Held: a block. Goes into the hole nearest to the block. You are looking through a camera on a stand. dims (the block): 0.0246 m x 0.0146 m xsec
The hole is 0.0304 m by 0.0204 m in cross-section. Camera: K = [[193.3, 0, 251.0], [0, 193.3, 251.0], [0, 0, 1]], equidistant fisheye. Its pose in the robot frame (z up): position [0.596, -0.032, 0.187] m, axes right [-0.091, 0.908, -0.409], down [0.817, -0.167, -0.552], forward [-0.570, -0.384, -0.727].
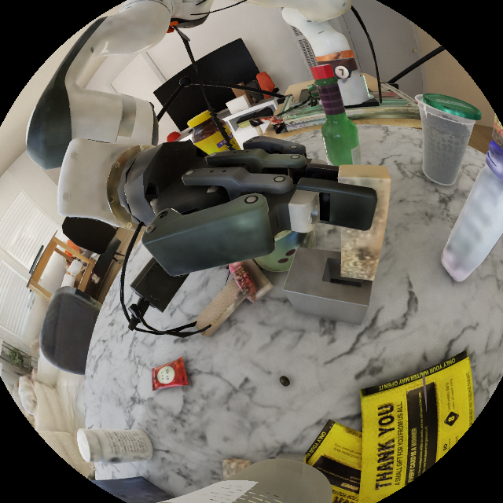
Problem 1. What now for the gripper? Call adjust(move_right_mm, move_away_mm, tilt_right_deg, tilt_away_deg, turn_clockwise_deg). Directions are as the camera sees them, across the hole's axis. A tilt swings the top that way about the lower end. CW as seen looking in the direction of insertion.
adjust(-10.7, 0.7, -2, -9, 2)
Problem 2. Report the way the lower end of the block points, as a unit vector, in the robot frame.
[0.14, -0.07, -0.99]
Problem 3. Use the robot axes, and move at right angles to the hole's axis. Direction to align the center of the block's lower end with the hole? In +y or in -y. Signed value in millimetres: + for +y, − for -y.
-10.3
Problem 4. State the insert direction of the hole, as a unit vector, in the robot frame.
[0.00, 0.00, -1.00]
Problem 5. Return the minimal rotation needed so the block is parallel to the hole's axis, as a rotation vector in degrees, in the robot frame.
[4, 8, 0]
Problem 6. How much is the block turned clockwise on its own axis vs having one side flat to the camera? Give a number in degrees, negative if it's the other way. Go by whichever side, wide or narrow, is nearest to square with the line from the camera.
-2
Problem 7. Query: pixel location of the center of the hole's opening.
(343, 271)
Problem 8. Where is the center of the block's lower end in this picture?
(358, 270)
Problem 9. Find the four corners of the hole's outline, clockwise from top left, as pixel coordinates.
(327, 257), (365, 262), (361, 287), (321, 281)
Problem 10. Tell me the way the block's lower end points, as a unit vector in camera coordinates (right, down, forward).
[0.33, 0.67, 0.67]
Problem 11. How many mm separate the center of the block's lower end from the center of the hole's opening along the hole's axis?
3.5 mm
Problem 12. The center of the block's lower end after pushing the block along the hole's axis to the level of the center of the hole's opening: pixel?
(357, 273)
